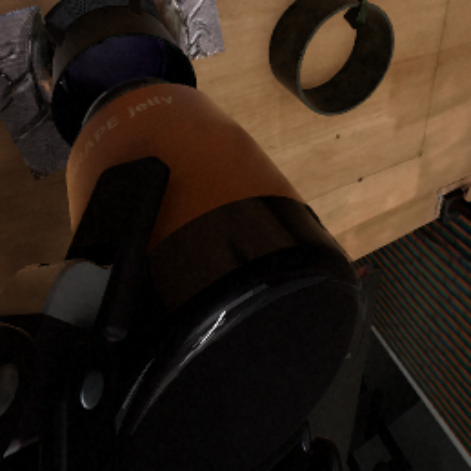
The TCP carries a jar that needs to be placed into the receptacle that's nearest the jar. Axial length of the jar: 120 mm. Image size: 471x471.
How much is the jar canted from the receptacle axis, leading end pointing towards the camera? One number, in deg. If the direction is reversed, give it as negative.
-2

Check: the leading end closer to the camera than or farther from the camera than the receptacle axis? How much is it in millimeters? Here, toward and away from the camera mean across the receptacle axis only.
3 mm farther

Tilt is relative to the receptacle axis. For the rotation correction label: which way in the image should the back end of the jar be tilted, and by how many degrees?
Left, 3°

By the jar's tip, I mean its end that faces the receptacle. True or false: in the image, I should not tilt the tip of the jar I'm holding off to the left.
True

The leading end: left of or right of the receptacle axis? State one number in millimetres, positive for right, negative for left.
0

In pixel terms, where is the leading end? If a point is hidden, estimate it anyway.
(139, 127)

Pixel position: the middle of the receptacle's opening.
(130, 99)

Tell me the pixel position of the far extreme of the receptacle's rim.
(147, 151)

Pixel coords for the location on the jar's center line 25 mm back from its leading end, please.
(152, 156)

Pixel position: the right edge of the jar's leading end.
(190, 105)

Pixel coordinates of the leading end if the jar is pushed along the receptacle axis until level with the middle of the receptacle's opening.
(132, 104)
